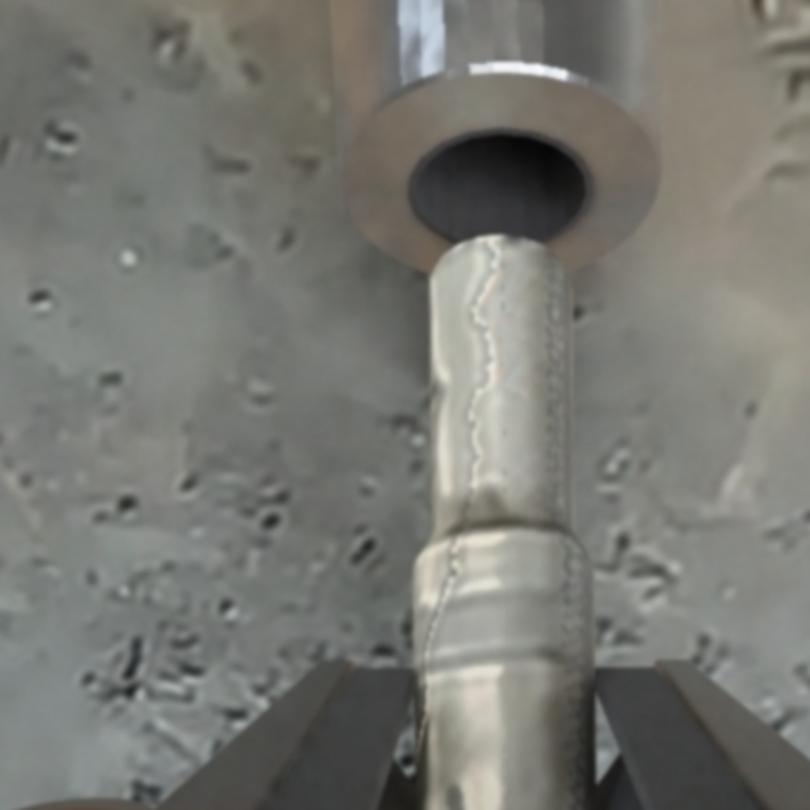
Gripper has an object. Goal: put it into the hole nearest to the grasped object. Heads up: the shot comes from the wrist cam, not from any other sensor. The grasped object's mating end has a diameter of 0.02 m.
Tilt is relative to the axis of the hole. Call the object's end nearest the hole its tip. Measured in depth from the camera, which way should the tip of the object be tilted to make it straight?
Toward the camera
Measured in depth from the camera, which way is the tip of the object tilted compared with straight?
Away from the camera
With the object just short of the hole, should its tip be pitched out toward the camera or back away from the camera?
Out toward the camera
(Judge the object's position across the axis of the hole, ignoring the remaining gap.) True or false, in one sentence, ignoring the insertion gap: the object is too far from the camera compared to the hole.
True, it is too far from the camera.
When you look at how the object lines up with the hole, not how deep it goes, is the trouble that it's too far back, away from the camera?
Yes
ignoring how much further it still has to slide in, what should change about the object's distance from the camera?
make it closer
